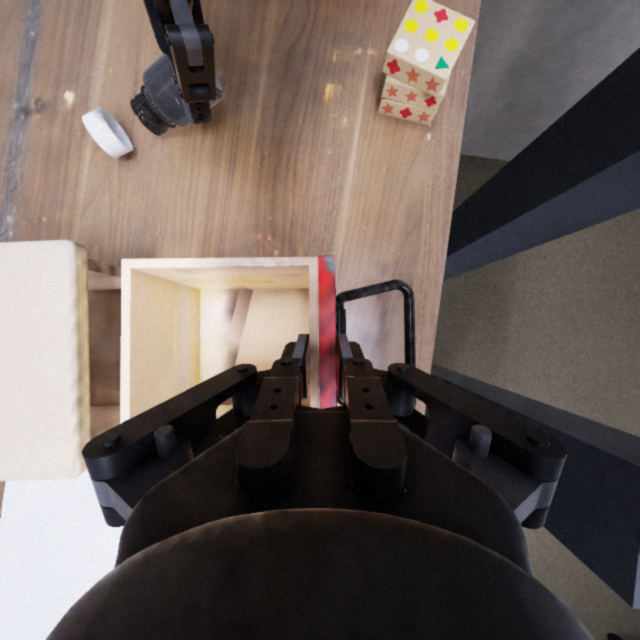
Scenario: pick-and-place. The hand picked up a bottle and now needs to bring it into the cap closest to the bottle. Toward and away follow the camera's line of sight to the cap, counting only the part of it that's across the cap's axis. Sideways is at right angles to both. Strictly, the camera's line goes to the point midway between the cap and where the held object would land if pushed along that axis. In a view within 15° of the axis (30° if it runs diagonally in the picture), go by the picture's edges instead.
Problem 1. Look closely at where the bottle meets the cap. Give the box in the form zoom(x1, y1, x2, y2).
zoom(60, 50, 210, 200)
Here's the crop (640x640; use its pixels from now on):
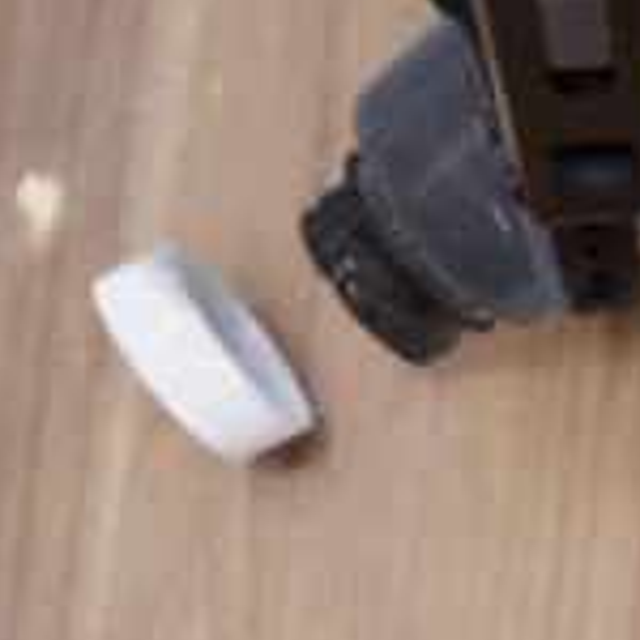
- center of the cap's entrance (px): [244, 339]
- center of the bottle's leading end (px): [370, 292]
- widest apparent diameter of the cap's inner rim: 211 px
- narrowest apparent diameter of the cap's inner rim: 40 px
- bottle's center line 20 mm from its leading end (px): [430, 240]
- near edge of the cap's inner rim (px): [225, 349]
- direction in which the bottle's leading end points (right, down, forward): [-0.89, 0.35, 0.31]
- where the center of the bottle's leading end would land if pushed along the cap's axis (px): [256, 348]

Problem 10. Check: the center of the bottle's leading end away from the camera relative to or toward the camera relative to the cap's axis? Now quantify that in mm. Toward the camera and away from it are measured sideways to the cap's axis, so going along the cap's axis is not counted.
Can't tell exactly from this view: somewhere between 6 mm toward and 9 mm away. A closer look or another angle would help.

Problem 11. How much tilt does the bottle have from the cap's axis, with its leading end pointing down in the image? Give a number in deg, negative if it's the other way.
+9.2

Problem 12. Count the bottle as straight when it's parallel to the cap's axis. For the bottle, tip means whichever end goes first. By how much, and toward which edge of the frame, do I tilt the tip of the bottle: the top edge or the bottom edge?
9.2° toward the top edge

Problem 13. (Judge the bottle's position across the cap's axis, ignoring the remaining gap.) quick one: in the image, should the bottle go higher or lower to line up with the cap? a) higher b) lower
a

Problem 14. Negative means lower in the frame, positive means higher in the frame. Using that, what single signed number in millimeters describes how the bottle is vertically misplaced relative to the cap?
-2 mm

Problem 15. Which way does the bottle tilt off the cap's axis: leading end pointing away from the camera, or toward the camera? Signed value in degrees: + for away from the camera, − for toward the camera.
+15.7
